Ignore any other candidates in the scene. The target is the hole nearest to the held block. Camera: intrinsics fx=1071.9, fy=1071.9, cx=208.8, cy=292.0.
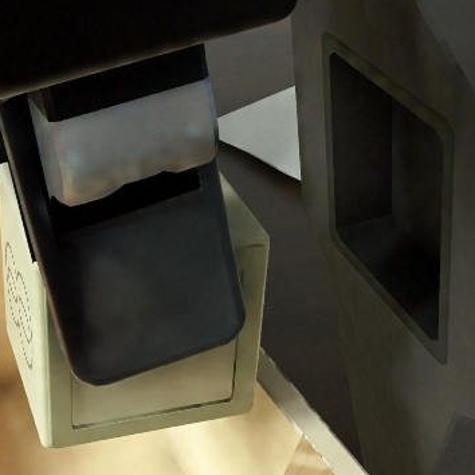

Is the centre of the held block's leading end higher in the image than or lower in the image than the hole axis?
Lower
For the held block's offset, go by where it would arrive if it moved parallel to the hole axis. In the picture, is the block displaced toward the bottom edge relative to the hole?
Yes
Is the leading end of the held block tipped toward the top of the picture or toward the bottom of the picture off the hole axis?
Down
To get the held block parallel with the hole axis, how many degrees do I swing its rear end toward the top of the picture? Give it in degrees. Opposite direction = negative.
-7
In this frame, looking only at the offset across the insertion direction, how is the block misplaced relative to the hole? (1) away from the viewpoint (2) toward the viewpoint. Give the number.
1
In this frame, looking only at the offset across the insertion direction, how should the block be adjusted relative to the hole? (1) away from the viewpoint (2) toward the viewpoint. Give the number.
2
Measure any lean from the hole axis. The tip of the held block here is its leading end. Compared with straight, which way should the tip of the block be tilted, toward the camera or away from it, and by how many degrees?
Toward the camera, 5°
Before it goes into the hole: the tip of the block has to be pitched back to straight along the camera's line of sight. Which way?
Toward the lens
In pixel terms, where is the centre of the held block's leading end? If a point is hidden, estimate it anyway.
[227, 274]
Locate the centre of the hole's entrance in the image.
[381, 192]
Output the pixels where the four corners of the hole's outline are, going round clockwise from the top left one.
[327, 46], [443, 136], [439, 349], [336, 234]
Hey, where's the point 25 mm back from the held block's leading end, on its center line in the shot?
[52, 297]
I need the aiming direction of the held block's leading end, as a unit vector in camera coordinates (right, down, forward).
[0.95, -0.13, 0.29]
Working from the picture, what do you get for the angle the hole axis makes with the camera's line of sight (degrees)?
68 deg
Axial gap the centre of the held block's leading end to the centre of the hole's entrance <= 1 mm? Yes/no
No
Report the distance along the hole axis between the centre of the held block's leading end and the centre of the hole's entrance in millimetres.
23.1 mm
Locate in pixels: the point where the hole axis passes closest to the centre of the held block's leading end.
[227, 233]
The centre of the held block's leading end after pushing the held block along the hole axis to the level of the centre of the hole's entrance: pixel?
[375, 233]
